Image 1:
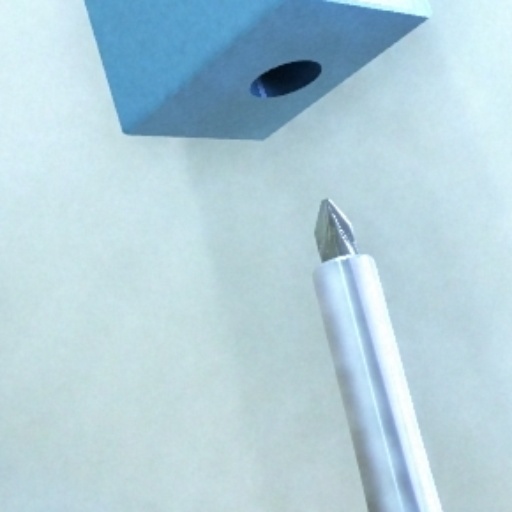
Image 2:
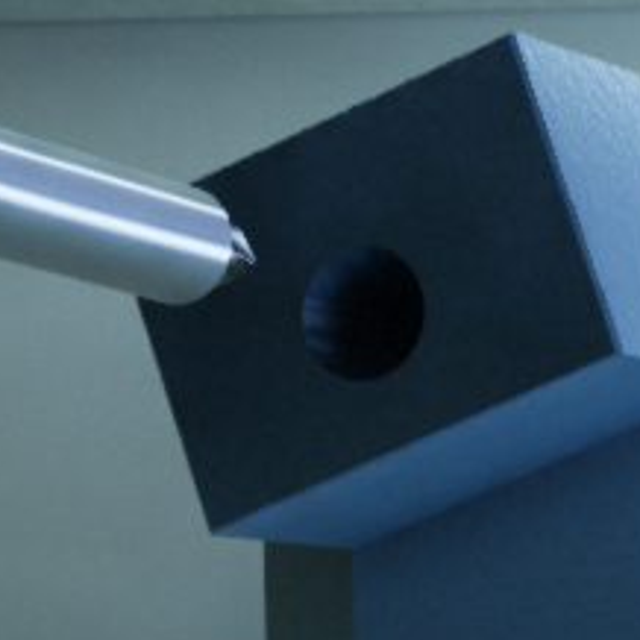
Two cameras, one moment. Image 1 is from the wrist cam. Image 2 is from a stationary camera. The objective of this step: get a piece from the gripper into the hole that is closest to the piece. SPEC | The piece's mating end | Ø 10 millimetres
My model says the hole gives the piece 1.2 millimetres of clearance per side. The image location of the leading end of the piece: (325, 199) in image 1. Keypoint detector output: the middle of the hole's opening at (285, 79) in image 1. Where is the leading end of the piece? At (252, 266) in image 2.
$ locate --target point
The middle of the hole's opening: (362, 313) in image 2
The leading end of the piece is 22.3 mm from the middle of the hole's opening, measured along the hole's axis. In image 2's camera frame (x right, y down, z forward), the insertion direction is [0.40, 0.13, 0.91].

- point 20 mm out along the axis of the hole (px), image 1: (323, 189)
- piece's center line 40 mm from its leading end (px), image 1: (388, 448)
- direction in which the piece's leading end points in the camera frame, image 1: [-0.22, -0.92, 0.31]
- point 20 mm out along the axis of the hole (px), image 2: (259, 292)
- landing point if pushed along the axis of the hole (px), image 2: (368, 290)
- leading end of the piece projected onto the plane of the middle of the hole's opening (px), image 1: (283, 75)
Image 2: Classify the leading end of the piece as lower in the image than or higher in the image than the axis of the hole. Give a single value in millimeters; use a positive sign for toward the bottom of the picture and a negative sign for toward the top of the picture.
-2
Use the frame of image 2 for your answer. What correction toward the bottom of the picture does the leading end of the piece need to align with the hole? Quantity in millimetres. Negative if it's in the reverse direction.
2
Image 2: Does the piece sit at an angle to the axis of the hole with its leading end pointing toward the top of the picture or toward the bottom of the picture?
down
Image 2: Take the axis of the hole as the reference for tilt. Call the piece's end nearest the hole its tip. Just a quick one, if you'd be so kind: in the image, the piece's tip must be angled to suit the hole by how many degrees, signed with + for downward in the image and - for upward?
-2.4°
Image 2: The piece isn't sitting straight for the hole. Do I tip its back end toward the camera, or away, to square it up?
Toward
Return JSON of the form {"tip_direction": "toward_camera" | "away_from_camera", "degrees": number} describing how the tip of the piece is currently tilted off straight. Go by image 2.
{"tip_direction": "toward_camera", "degrees": 3.9}
